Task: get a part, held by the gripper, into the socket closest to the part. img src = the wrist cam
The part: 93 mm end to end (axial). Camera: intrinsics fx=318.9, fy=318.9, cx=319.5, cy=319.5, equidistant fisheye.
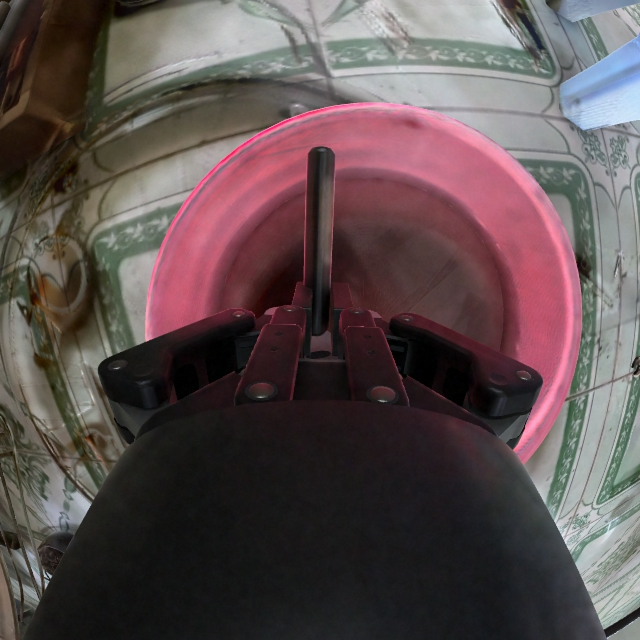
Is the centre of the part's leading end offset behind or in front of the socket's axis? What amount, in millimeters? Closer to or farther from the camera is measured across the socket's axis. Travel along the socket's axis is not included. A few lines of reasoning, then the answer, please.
Leading end at [315, 335], socket at [318, 354]
Gap along the axis ≈ 13.4 mm
Pushed straight in, it lands at [318, 359]
Its miss has a component of 4.8 px toward the viewer
Scale that way ≈ 0.6 px/mm
Offset = 4.8 / 0.6 = 8.0 mm
=> In front, 8.0 mm
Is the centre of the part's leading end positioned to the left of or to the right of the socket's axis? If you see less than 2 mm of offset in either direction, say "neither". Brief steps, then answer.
Leading end at [315, 335], socket at [318, 354]
Gap along the axis ≈ 13.4 mm
Pushed straight in, it lands at [318, 359]
Its miss has a component of 0.6 px to the left
Scale that way ≈ 1.85 px/mm
Offset = 0.6 / 1.85 = 0.3 mm
=> neither
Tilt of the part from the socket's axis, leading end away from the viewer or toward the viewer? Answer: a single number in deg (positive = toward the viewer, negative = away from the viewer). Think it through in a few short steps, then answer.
If it were straight, the part would be seen about 75° from end-on
It's seen about 64° from end-on
Its rear end leans 75 - 64 = 11° toward the viewer, so its leading end points away from the viewer
=> -11
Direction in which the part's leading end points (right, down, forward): [-0.03, 0.92, 0.39]
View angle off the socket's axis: 71°
